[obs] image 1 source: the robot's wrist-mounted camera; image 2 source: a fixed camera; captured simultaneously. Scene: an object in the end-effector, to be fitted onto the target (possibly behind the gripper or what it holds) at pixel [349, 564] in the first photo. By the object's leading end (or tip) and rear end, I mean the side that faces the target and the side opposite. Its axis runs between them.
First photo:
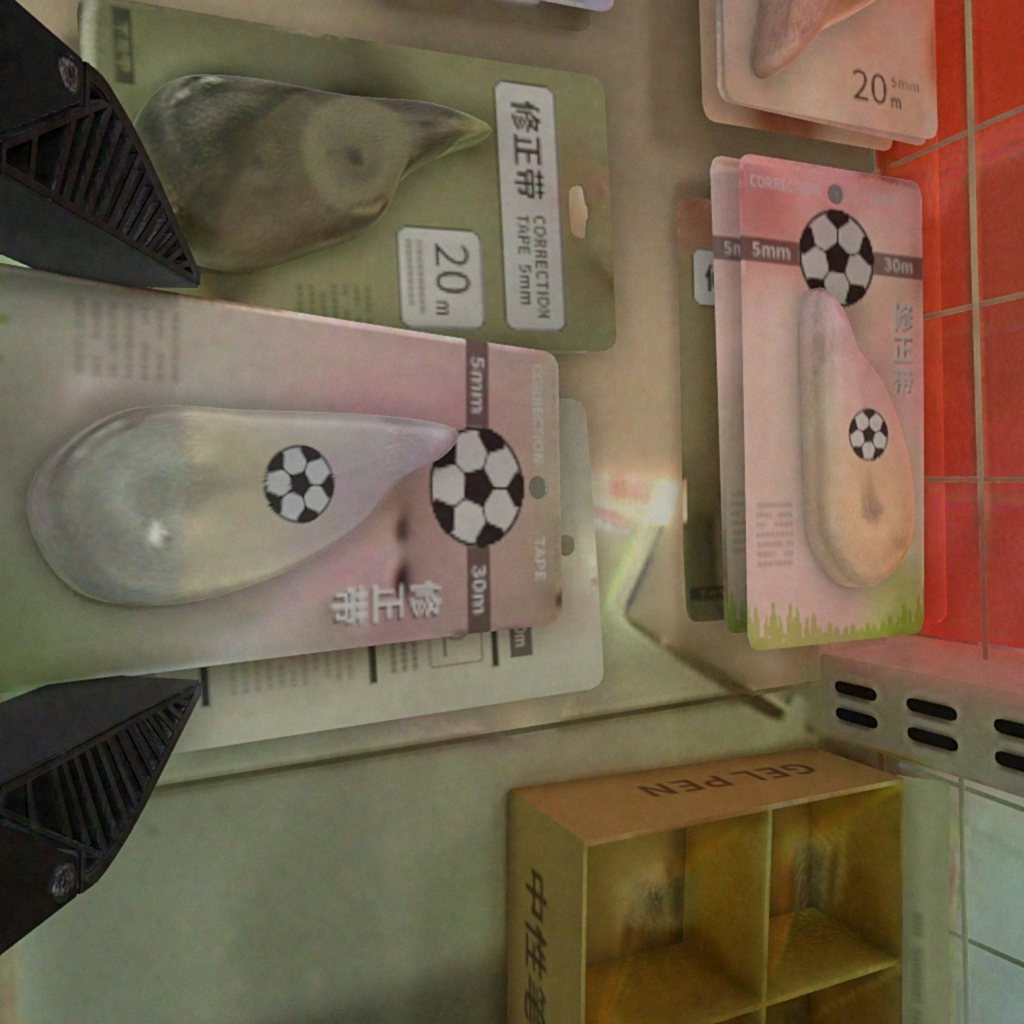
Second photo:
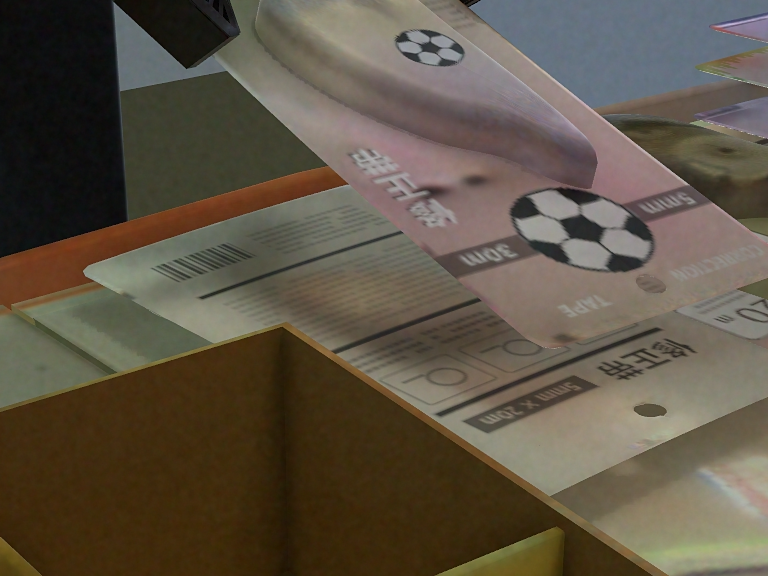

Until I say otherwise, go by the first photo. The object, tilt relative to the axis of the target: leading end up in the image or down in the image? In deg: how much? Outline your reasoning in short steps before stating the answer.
Leading end at [312, 484]
10 mm back along its center line: [334, 484]
If it were straight, that would be at [321, 483]
The difference has a component of 0.9 px down in the image
At about 4.38 px/mm, that's 0.9 / 4.38 = 0.2 mm
Its rear end leans asin(0.2 / 10) = 1° that way, so its leading end points up in the image
Answer: Up, 1°
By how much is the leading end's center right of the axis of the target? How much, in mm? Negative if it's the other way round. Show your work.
Leading end at [312, 484], target at [349, 564]
Gap along the axis ≈ 38.0 mm
Pushed straight on, it lands at [285, 487]
Its miss has a component of 64.7 px left
Scale that way ≈ 3.57 px/mm
Offset = 64.7 / 3.57 = 18.1 mm
Answer: -18.1
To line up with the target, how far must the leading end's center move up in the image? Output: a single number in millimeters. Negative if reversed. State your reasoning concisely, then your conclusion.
Leading end at [312, 484], target at [349, 564]
Gap along the axis ≈ 38.0 mm
Pushed straight on, it lands at [285, 487]
Its miss has a component of 76.8 px up in the image
Scale that way ≈ 3.56 px/mm
Offset = 76.8 / 3.56 = 21.6 mm
Answer: -21.6
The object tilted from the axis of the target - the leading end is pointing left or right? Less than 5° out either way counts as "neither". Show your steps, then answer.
Leading end at [312, 484]
10 mm back along its center line: [334, 484]
If it were straight, that would be at [321, 483]
The difference has a component of 13.9 px right
At about 4.37 px/mm, that's 13.9 / 4.37 = 3.2 mm
Its rear end leans asin(3.2 / 10) = 19° that way, so its leading end points left
Answer: Left
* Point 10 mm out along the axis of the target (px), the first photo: [358, 566]
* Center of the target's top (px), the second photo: [421, 307]
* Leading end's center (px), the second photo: [445, 119]
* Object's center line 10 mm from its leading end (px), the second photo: [454, 84]
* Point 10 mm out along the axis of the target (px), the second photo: [422, 268]
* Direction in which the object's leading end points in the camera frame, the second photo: [-0.18, 0.77, 0.61]
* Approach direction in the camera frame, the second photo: [0.00, 0.92, 0.38]
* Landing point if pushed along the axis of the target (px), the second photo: [443, 264]
